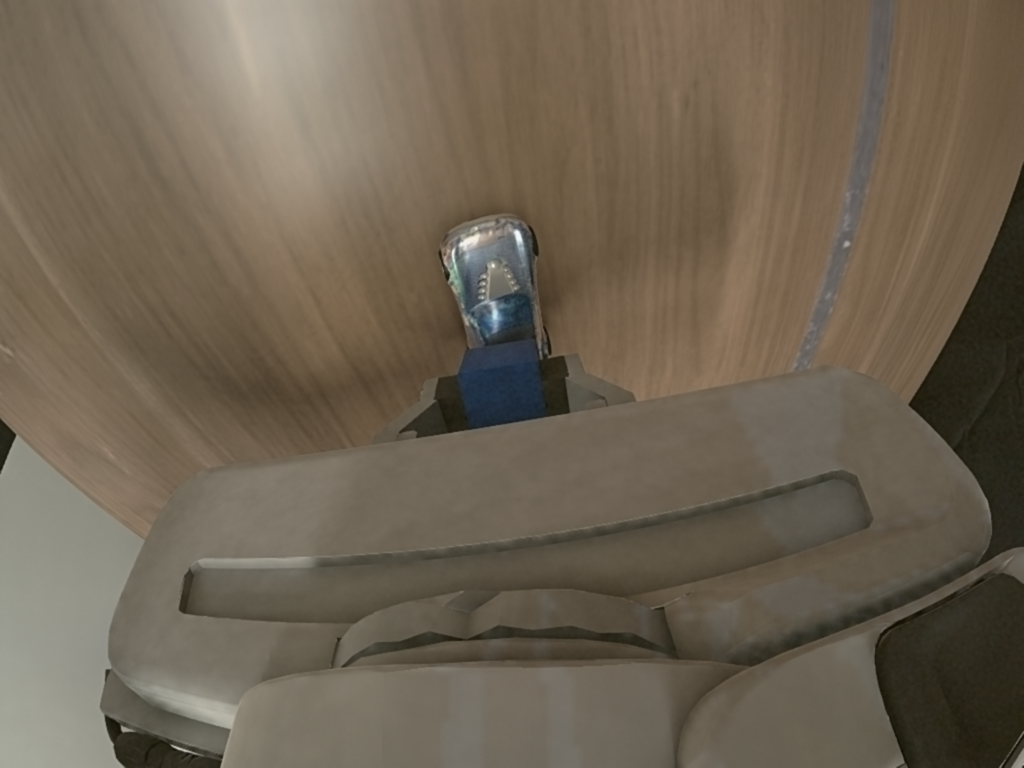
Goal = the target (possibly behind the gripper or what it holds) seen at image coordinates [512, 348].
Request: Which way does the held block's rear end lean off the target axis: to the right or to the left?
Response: left
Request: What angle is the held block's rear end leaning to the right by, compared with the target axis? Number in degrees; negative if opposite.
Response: -7.4
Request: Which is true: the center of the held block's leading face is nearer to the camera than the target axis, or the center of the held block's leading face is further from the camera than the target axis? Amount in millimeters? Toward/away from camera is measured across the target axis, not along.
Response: 2.1 mm further
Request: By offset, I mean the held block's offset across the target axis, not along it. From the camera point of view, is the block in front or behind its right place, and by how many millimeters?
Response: Behind, 2.1 mm
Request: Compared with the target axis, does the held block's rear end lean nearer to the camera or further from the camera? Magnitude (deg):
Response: 27.2° nearer
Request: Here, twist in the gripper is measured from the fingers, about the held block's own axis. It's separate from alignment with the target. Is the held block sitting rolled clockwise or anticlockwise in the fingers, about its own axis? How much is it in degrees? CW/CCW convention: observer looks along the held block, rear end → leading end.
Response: 1.1° clockwise
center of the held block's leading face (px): (505, 376)
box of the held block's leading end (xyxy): [464, 337, 544, 412]
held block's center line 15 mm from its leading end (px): (504, 392)
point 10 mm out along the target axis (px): (520, 366)
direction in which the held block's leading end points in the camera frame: [0.01, -0.37, 0.93]
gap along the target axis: 9.7 mm
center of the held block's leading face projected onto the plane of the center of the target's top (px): (499, 358)
